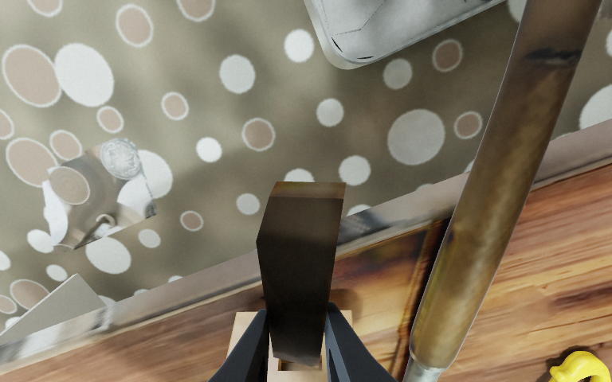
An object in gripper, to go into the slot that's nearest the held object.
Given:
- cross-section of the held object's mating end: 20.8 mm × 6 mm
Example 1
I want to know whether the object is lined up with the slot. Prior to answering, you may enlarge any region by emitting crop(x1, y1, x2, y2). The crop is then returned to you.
crop(230, 212, 400, 382)
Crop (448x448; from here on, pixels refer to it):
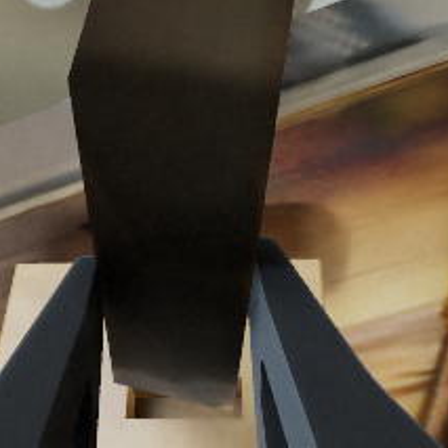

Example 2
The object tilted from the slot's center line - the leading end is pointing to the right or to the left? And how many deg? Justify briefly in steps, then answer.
Leading end at (176, 379)
50 mm back along its center line: (178, 224)
If it were straight, that would be at (140, 224)
The difference has a component of 36.7 px to the right
At about 7.79 px/mm, that's 36.7 / 7.79 = 4.7 mm
Its back end leans asin(4.7 / 50) = 5° that way, so its leading end points to the left
Final answer: Left, 5°

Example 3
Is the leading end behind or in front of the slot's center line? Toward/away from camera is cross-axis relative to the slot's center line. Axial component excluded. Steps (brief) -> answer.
Leading end at (176, 379), slot at (184, 397)
Gap along the axis ≈ 16.9 mm
Pushed straight in, it lands at (185, 416)
Its miss has a component of 18.3 px toward the viewer
Scale that way ≈ 5.8 px/mm
Offset = 18.3 / 5.8 = 3.2 mm
Final answer: In front

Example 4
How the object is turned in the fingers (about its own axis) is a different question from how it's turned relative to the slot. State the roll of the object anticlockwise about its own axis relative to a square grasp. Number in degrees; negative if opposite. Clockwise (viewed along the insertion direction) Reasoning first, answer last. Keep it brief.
Across its leading end, its midline runs from (118, 366) to (235, 393)
Square in the fingers, that would run from (116, 380) to (236, 378)
So it's rolled about 13° clockwise
Final answer: -13

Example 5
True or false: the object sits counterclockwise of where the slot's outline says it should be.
False.

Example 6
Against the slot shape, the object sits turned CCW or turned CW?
CW

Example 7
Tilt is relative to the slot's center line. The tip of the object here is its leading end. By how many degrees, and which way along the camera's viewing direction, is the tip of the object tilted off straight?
2° away from the camera

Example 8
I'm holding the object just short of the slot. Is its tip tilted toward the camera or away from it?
Away from the camera.
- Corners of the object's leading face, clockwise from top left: (123, 348), (238, 374), (233, 412), (113, 384)
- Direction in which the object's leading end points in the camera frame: [-0.02, 0.78, 0.63]
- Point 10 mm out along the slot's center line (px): (179, 375)
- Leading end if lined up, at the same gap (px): (175, 359)
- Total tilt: 6°
